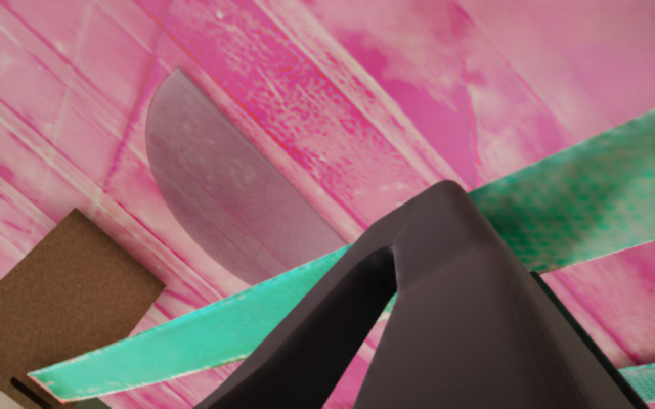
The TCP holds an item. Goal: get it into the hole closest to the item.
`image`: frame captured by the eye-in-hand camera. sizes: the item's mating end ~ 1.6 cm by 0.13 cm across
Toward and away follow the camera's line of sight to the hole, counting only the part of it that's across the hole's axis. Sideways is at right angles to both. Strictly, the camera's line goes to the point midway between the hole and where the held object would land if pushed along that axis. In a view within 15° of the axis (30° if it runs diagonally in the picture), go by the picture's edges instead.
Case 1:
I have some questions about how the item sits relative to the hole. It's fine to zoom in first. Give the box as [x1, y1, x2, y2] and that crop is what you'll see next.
[0, 269, 140, 409]
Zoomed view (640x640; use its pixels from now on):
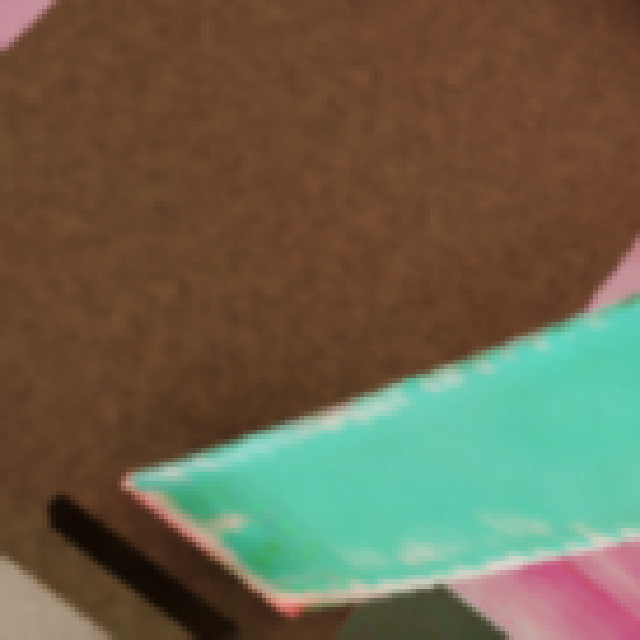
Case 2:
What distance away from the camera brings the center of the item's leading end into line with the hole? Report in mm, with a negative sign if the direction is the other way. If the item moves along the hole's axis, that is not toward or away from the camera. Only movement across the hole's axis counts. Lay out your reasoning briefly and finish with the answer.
Leading end at (208, 545), hole at (145, 577)
Gap along the axis ≈ 2.5 mm
Pushed straight in, it lands at (197, 552)
Its miss has a component of 57.7 px away from the camera
Scale that way ≈ 14.97 px/mm
Offset = 57.7 / 14.97 = 3.9 mm
Answer: -3.9
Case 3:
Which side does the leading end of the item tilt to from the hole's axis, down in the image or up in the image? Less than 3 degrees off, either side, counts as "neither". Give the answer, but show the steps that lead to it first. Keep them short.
Leading end at (208, 545)
50 mm back along its center line: (482, 441)
If it were straight, that would be at (472, 383)
The difference has a component of 54.5 px down in the image
At about 16.72 px/mm, that's 54.5 / 16.72 = 3.3 mm
Its back end leans asin(3.3 / 50) = 4° that way, so its leading end points up in the image
Answer: up
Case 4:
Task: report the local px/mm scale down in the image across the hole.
14.1
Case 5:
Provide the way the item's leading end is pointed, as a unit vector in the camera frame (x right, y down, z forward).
[-0.63, 0.32, 0.71]
